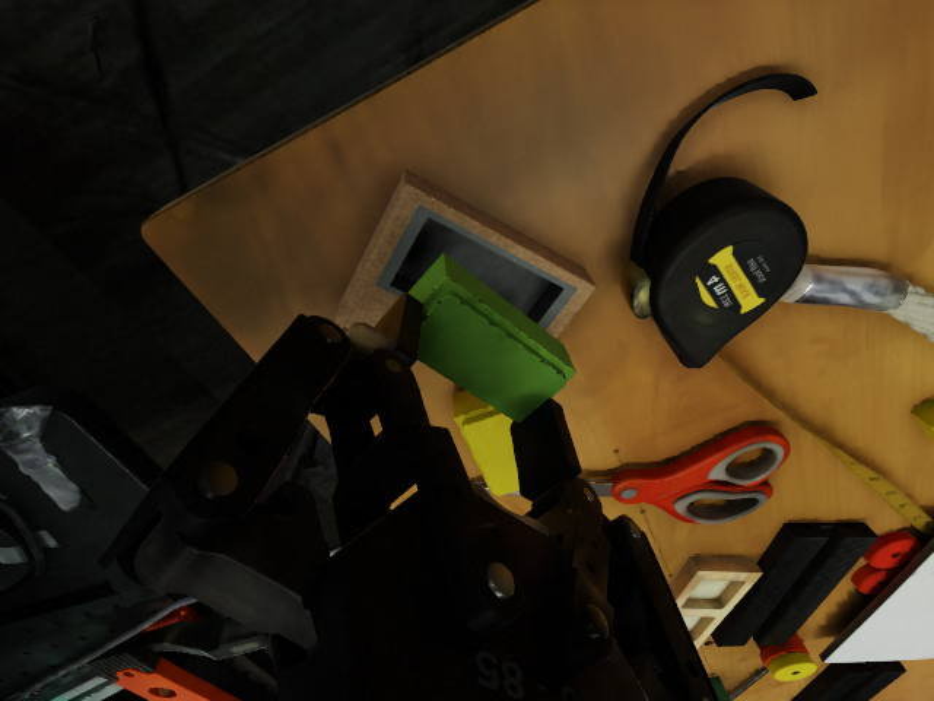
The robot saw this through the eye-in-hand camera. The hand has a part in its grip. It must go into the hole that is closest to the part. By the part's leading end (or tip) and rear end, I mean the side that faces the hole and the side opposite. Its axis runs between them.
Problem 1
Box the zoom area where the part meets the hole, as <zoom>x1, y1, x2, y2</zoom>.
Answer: <zoom>330, 100, 700, 470</zoom>
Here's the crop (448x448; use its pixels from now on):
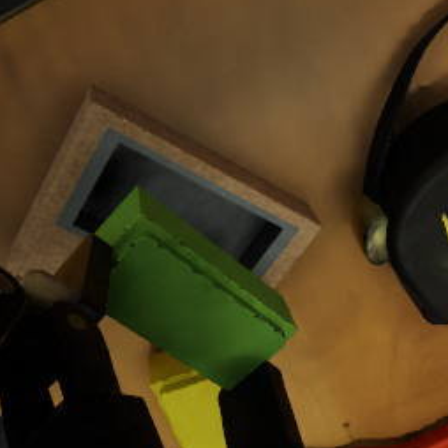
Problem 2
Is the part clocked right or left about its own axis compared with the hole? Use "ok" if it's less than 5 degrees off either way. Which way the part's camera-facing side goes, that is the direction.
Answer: right
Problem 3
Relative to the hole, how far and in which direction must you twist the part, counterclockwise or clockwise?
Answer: Twist it 11° counterclockwise.
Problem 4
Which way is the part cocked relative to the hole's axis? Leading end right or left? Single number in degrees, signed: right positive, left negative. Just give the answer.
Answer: -1
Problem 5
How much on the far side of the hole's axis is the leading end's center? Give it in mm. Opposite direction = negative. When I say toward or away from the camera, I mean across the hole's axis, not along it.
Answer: 6.7
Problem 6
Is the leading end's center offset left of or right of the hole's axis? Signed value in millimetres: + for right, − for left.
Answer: -2.5
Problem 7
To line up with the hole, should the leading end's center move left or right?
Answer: right
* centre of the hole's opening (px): (179,226)
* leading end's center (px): (181,278)
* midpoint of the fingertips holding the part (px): (170,311)
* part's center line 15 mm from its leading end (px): (186,304)
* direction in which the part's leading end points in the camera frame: [-0.08, -0.55, 0.83]
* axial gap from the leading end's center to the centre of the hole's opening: 22.3 mm
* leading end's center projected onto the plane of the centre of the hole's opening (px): (175,244)
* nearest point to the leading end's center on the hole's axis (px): (186,259)
